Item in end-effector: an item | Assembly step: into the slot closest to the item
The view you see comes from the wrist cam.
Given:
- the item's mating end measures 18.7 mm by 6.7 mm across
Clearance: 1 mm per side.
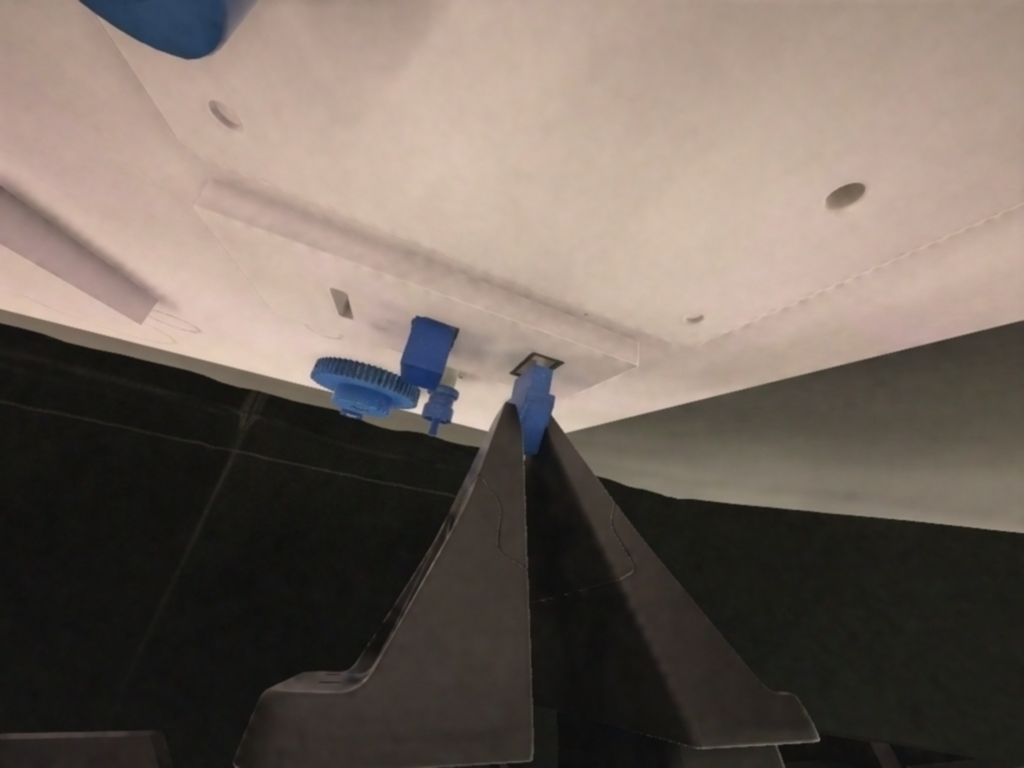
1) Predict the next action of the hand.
Shift the item 4 mm away from the viewer. Then guide it straight in.

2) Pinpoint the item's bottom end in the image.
[532, 375]

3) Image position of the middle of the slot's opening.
[534, 368]

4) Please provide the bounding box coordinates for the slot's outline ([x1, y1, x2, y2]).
[513, 355, 558, 380]

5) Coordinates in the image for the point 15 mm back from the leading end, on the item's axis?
[525, 417]

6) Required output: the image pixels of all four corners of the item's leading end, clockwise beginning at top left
[514, 379], [535, 363], [553, 370], [530, 384]

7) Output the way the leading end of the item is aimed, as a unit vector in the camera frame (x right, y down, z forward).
[0.19, -0.92, 0.33]

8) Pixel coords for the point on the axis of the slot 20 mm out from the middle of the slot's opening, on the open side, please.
[525, 422]

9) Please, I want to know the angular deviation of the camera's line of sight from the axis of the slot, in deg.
66.6 degrees

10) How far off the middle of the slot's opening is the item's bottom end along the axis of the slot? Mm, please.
4 mm
